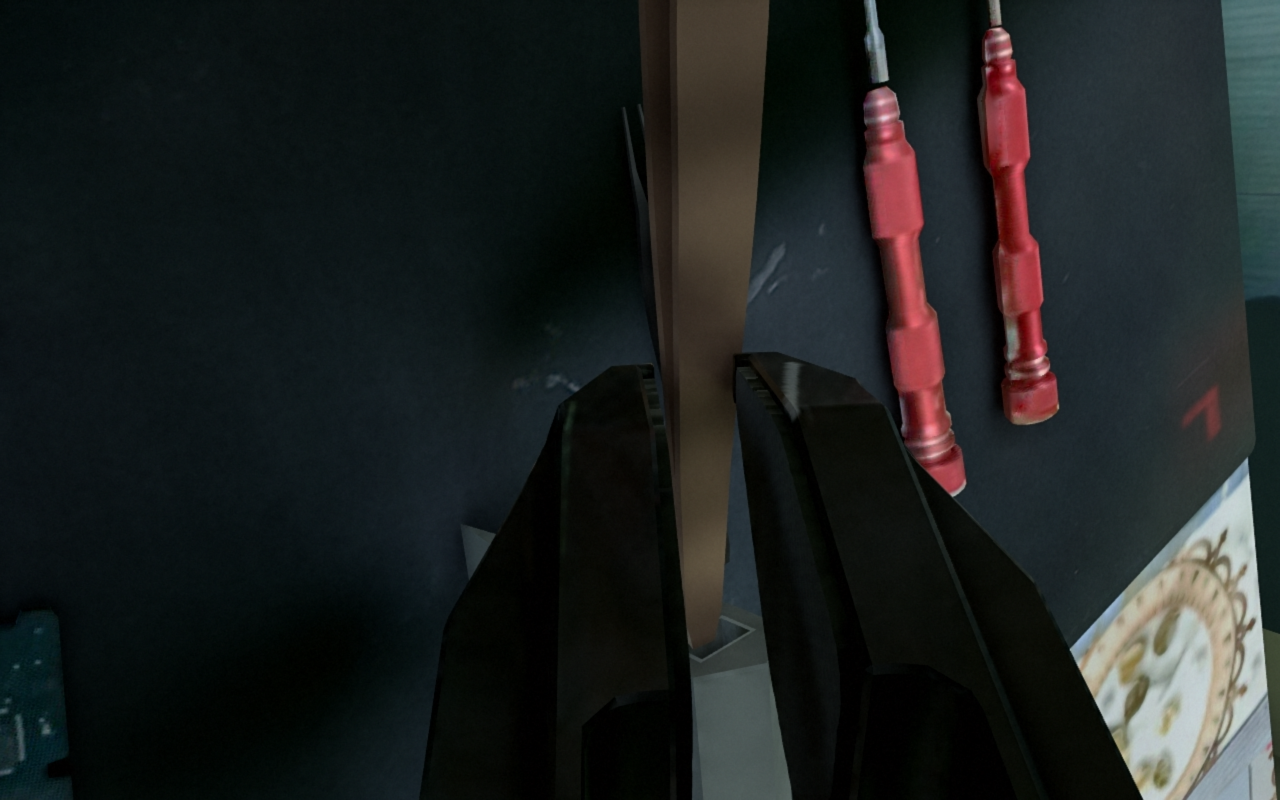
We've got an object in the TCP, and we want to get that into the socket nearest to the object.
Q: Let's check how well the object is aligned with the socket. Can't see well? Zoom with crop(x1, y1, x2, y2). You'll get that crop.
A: crop(510, 400, 840, 730)
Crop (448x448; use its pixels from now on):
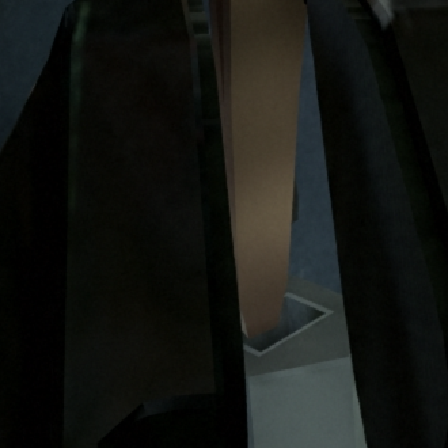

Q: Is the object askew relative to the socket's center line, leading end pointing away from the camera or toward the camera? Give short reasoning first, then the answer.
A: If it were straight, the object would be seen about 60° from end-on
It's seen about 43° from end-on
Its rear end leans 60 - 43 = 17° toward the camera, so its leading end points away from the camera
Final answer: Away

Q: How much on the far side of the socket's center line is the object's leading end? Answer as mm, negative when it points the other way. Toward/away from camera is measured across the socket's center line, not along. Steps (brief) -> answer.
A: Leading end at (256, 324), socket at (274, 323)
Gap along the axis ≈ 1.3 mm
Pushed straight in, it lands at (257, 336)
Its miss has a component of 11.9 px toward the camera
Scale that way ≈ 5.41 px/mm
Offset = 11.9 / 5.41 = 2.2 mm
Final answer: -2.2

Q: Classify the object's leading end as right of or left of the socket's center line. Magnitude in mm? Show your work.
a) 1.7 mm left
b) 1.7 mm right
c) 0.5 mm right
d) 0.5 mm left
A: Leading end at (256, 324), socket at (274, 323)
Gap along the axis ≈ 1.3 mm
Pushed straight in, it lands at (257, 336)
Its miss has a component of 17.6 px left
Scale that way ≈ 10.38 px/mm
Offset = 17.6 / 10.38 = 1.7 mm
Final answer: a

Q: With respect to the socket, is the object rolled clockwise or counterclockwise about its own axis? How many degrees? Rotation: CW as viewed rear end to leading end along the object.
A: Clockwise, 15°

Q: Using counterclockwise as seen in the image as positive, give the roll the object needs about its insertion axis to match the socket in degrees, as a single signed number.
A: 15

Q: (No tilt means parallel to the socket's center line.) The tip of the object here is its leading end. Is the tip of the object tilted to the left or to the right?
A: The tip is tilted to the left.

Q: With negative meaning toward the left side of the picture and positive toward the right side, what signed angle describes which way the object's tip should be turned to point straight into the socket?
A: +4°

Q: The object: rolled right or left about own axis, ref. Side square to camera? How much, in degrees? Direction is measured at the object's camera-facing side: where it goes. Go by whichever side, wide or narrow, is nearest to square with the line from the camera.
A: Right, 31°
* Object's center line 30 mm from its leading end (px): (257, 73)
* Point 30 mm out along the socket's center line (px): (251, 30)
